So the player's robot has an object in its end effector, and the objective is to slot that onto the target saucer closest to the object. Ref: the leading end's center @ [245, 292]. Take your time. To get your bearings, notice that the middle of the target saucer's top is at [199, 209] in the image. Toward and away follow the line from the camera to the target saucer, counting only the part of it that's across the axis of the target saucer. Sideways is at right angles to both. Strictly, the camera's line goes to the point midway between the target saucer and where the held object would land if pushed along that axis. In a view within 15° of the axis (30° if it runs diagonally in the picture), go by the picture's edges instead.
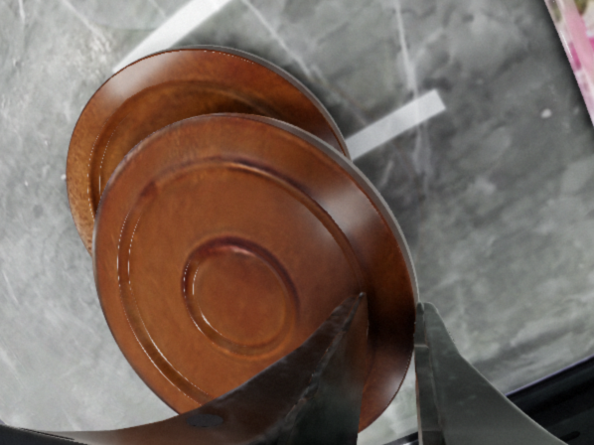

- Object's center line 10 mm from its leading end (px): [231, 305]
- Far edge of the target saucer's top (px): [152, 315]
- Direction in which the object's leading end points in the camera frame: [0.13, -0.32, 0.94]
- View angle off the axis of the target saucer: 33°
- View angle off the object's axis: 36°
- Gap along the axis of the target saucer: 24.5 mm
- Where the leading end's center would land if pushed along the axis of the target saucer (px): [261, 252]
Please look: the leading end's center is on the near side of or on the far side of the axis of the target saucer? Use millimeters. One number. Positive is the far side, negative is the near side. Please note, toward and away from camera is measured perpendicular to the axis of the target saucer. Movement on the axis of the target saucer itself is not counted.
3.3
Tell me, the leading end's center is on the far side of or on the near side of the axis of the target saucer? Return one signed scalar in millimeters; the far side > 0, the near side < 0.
3.3
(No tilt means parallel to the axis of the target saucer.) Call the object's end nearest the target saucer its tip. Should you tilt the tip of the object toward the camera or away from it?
toward
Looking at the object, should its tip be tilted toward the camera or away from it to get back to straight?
toward
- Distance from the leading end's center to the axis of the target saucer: 27.0 mm
